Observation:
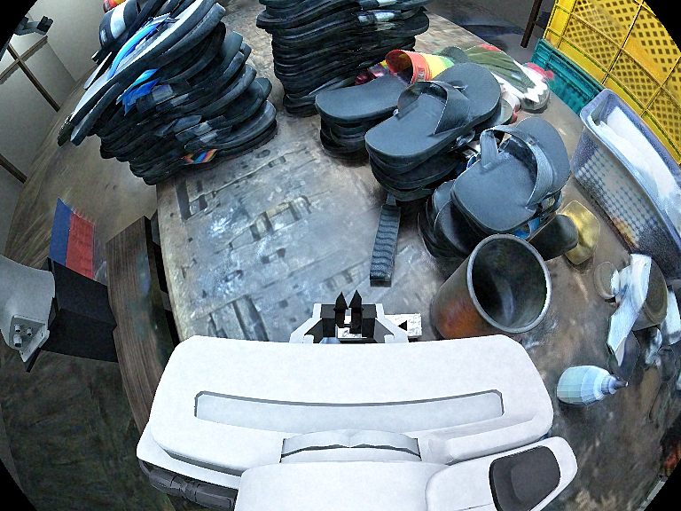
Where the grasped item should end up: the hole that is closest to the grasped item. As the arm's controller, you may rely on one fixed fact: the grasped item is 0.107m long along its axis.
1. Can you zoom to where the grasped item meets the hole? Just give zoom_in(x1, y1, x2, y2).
zoom_in(310, 290, 410, 390)
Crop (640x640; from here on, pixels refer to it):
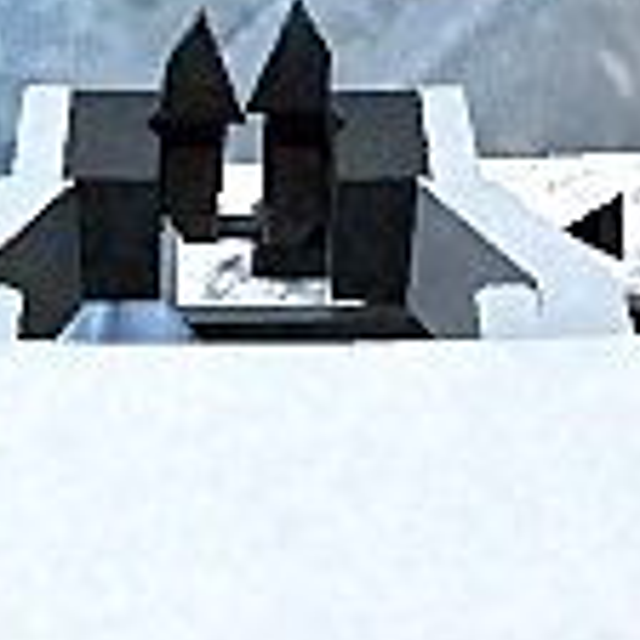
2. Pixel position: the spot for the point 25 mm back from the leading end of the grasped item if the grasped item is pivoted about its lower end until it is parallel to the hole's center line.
(230, 208)
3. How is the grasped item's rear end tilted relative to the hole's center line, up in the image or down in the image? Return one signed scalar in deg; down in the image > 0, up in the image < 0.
-3
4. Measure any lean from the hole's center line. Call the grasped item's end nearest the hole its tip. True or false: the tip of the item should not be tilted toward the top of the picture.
False
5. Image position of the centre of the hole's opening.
(334, 238)
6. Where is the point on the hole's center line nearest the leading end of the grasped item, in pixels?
(334, 231)
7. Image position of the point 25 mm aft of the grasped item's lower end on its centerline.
(241, 196)
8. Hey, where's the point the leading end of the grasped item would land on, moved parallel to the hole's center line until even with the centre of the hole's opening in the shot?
(242, 237)
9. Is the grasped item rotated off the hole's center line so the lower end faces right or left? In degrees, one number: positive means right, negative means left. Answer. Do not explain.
-3
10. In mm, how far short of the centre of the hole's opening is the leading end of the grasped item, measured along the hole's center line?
Can't tell exactly from nearly end-on: about 0 to 13 mm. A side view would help.
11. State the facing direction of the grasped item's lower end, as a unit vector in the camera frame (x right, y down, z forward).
[0.02, 0.43, 0.90]
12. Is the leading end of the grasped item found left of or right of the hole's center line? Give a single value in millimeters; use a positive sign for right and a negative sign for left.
-13.6
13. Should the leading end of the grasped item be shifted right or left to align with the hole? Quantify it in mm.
13.6 mm right
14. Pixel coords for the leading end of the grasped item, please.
(239, 231)
